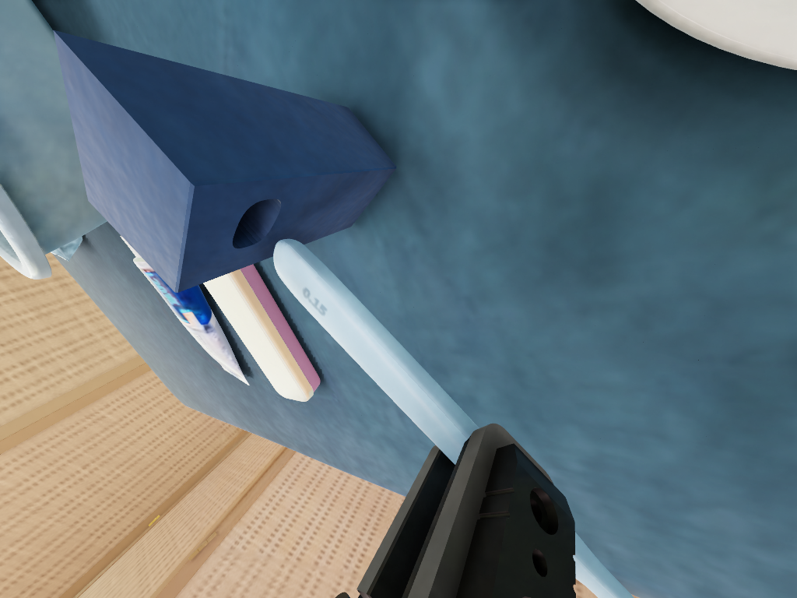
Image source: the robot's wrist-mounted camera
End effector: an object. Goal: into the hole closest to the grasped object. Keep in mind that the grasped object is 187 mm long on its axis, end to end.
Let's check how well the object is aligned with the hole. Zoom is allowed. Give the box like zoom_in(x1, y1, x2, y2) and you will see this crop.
zoom_in(170, 160, 370, 360)
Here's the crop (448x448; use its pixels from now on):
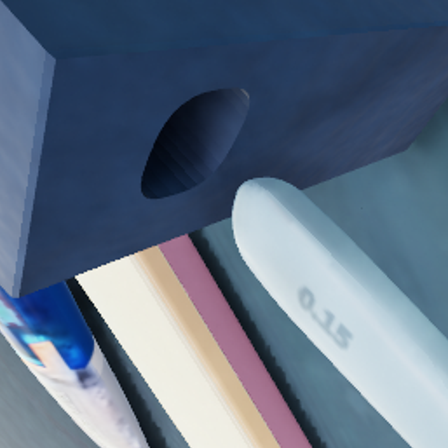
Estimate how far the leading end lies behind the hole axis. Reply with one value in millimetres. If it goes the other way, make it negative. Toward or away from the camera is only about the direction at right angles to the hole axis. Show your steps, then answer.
Leading end at (241, 192), hole at (195, 146)
Gap along the axis ≈ 4.3 mm
Pushed straight in, it lands at (220, 168)
Its miss has a component of 32.4 px away from the viewer
Scale that way ≈ 3.61 px/mm
Offset = 32.4 / 3.61 = 9.0 mm
So: 9.0
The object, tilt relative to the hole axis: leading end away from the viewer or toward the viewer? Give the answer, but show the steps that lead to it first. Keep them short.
If it were straight, the object would be seen about 69° from end-on
It's seen about 56° from end-on
Its back end leans 69 - 56 = 13° toward the viewer, so its leading end points away from the viewer
So: away
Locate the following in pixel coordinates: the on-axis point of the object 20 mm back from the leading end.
(333, 292)
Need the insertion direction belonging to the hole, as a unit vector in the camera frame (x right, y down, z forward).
[-0.65, -0.76, -0.07]
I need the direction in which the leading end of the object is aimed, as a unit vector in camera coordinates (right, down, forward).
[-0.69, -0.71, 0.14]
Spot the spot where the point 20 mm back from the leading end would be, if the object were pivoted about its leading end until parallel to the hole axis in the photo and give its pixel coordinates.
(337, 300)
